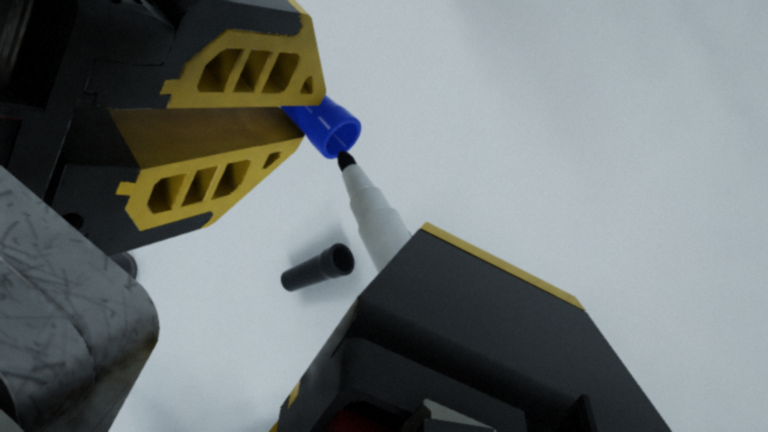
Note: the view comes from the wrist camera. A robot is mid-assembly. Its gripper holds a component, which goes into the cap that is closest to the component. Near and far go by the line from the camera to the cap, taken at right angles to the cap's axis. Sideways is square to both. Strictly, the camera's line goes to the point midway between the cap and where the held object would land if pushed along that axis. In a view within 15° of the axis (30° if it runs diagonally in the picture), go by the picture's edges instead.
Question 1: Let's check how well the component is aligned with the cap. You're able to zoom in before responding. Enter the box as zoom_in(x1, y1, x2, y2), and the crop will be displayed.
zoom_in(280, 80, 460, 260)
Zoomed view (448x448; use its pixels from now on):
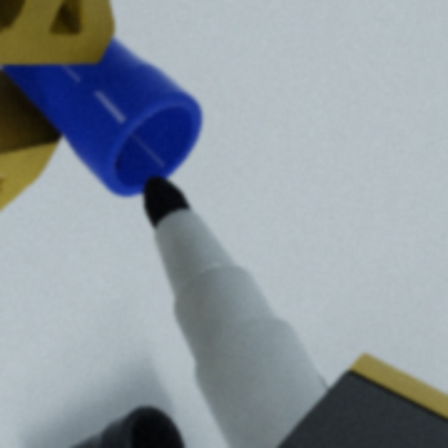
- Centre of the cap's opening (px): (154, 147)
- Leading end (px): (151, 179)
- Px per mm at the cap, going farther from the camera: 4.9
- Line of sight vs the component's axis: 43.6 deg
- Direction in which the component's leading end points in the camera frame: [-0.36, -0.66, 0.66]
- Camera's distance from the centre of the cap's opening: 22.4 cm
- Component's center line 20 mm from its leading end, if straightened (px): (269, 293)
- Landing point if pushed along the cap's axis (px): (136, 164)

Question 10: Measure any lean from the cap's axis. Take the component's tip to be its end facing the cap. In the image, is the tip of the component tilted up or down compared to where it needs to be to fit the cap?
up

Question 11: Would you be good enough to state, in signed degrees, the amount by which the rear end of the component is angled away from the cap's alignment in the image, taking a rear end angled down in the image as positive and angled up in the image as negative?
+12.2°

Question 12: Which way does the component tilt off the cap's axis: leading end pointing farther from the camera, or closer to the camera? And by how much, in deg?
16.4 deg farther

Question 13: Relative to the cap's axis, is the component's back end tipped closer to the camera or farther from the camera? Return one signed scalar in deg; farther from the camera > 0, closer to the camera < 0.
-16.4

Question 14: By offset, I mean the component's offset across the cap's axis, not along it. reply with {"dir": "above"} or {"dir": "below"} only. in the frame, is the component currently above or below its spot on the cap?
{"dir": "below"}

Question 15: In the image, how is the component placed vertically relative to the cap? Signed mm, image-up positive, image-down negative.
-2.8 mm
